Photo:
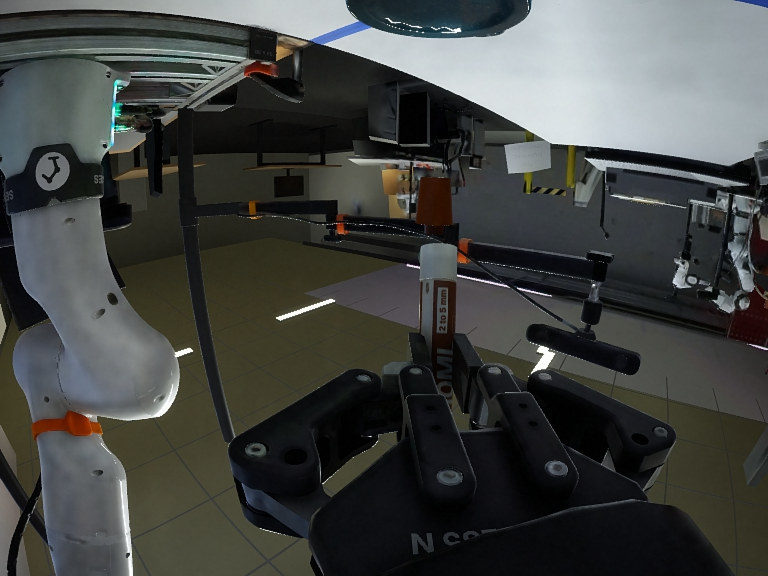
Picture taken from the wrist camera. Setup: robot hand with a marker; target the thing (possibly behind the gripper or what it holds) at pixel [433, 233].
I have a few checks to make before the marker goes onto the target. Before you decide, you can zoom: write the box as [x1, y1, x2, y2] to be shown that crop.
[380, 210, 490, 320]
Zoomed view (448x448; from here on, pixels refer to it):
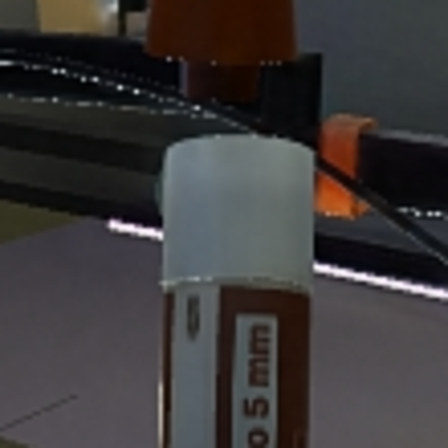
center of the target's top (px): [219, 96]
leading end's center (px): [239, 152]
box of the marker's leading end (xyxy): [165, 134, 313, 169]
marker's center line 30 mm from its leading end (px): [234, 404]
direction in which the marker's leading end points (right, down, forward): [0.04, -0.99, 0.13]
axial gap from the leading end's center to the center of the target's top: 6 mm
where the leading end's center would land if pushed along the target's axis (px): [241, 104]
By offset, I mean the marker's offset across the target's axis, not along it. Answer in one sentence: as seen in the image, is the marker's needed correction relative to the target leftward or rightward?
Its needed correction is leftward.
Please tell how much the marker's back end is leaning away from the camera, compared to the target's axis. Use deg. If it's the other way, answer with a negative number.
-25
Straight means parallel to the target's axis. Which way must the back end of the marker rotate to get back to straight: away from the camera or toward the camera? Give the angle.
Away from the camera, 25°
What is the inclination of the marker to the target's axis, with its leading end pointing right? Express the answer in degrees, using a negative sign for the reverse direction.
-1
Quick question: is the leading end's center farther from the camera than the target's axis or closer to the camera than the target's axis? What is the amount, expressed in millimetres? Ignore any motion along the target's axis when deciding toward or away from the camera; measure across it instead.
Hard to tell from this view: probably between 13 mm closer and 2 mm farther. A closer look or another angle would help.
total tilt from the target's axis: 25°
